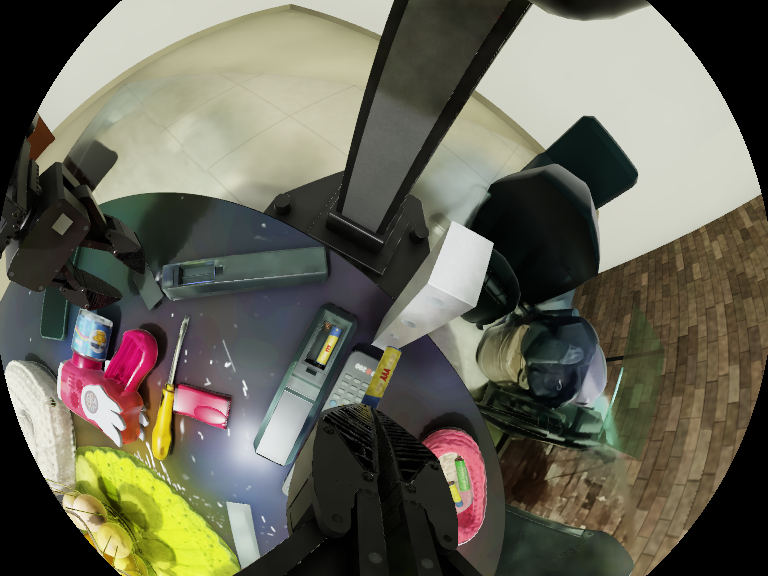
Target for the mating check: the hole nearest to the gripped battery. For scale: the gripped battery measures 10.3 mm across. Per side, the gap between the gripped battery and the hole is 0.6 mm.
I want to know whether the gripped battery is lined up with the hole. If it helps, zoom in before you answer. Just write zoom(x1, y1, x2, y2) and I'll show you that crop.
zoom(340, 290, 440, 390)
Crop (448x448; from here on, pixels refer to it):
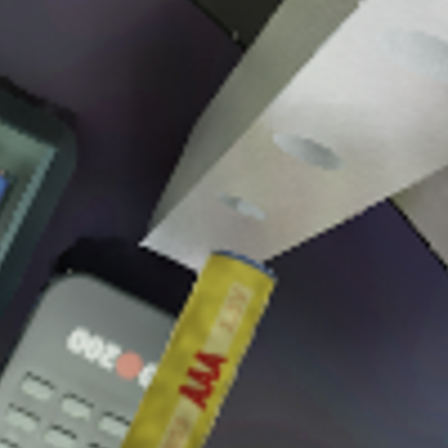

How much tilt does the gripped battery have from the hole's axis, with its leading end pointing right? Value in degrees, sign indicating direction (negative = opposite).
0

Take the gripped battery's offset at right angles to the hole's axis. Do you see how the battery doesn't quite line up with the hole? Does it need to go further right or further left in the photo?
It needs to go further right.

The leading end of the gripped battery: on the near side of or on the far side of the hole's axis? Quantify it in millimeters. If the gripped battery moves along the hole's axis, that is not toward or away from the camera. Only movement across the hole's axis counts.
Unclear from this view: probably between 8.0 mm to the near side and 3.0 mm to the far side. I'd look again from closer, or from another side.

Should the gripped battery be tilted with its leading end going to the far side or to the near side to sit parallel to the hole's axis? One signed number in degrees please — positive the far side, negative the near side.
-2

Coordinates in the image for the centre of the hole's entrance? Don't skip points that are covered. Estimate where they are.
(309,152)

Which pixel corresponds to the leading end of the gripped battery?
(244,262)

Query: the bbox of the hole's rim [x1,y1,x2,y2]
[273, 133, 345, 170]

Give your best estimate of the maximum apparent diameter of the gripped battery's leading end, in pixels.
72

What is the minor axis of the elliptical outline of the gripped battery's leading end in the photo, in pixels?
15

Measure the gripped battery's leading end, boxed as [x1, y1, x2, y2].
[211, 246, 277, 278]

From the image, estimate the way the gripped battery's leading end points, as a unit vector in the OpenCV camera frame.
[0.41, -0.83, 0.39]

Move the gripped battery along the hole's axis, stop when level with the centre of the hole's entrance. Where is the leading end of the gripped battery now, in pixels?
(296,145)
